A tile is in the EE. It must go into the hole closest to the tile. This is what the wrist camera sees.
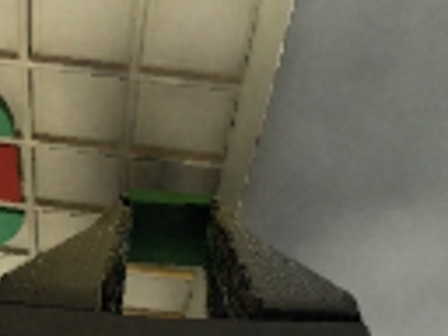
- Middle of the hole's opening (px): (171, 194)
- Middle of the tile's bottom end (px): (167, 224)
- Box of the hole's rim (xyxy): [124, 158, 222, 228]
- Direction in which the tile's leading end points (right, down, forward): [0.04, -0.57, 0.82]
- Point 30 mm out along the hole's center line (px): (163, 274)
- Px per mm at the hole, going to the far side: 2.2
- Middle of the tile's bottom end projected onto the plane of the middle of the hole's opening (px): (170, 195)
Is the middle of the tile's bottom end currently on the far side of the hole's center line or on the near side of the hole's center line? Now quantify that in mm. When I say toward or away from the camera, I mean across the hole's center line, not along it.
0 mm
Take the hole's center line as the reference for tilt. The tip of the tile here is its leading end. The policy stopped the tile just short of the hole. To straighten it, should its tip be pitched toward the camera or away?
Its tip should be pitched toward the camera.
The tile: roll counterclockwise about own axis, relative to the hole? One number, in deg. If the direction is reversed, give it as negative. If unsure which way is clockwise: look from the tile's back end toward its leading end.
1
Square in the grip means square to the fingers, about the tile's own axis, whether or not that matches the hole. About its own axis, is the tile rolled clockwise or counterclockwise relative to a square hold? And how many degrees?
Clockwise, 1°
